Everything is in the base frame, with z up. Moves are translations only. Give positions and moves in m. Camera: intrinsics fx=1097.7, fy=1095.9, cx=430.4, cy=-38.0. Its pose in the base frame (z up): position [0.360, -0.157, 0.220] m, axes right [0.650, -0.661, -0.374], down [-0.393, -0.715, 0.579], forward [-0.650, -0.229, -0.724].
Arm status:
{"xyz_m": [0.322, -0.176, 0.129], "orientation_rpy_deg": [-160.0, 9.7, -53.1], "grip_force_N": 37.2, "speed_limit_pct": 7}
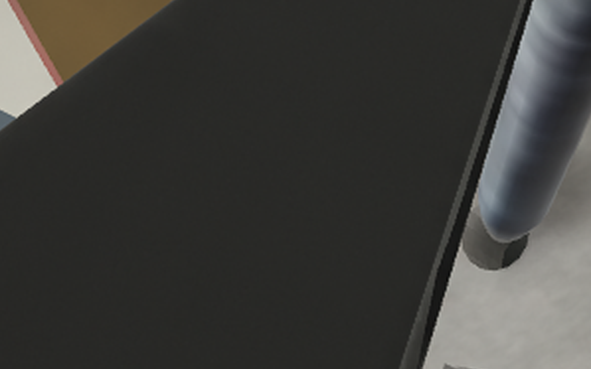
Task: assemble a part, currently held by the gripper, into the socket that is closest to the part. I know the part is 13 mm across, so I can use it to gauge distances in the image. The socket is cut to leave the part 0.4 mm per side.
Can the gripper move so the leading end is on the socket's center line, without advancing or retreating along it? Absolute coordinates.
[0.320, -0.175, 0.130]
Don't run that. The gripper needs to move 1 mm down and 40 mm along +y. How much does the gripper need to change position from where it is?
[0.000, 0.040, -0.001]
